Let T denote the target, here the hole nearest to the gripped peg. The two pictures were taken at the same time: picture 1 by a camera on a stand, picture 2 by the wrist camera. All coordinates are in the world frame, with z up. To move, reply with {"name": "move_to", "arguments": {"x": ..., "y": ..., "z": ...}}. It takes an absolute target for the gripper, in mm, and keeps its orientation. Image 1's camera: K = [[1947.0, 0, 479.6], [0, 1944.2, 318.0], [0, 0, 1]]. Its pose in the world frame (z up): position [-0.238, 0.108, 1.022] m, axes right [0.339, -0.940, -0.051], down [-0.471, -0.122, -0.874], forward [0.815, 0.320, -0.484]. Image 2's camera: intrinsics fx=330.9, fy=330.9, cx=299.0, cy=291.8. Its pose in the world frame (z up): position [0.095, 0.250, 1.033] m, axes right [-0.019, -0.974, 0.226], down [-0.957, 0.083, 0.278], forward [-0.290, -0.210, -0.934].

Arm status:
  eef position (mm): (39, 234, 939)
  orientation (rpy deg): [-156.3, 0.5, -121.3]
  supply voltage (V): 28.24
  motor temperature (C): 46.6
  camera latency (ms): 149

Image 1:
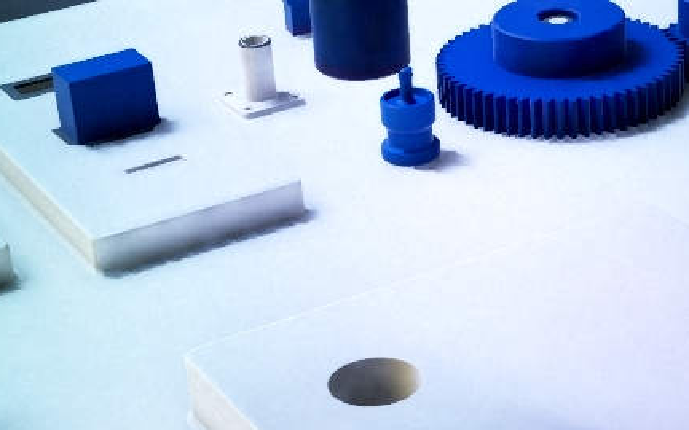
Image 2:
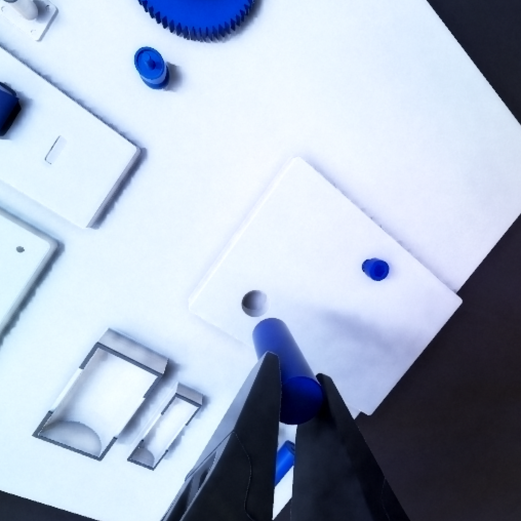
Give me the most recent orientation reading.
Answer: [-156.3, 0.5, -121.3]

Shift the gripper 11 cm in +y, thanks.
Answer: {"name": "move_to", "arguments": {"x": 39, "y": 344, "z": 939}}

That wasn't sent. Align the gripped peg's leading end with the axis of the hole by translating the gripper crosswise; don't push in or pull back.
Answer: {"name": "move_to", "arguments": {"x": 34, "y": 235, "z": 939}}
